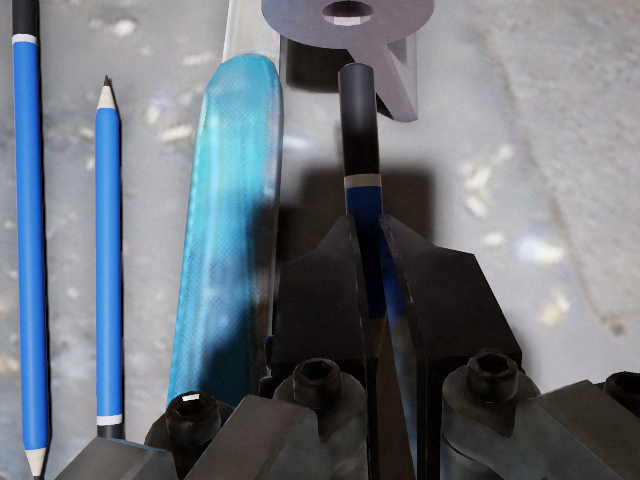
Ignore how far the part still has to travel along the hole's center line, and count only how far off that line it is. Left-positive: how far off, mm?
-1.6 mm

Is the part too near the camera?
No

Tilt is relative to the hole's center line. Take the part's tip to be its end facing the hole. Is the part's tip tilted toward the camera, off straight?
Yes.

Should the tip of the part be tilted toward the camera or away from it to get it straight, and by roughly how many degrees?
Away from the camera, 4.3°

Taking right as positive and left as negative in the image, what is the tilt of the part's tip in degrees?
-3.1°

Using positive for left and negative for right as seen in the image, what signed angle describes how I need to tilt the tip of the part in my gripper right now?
-3.1°
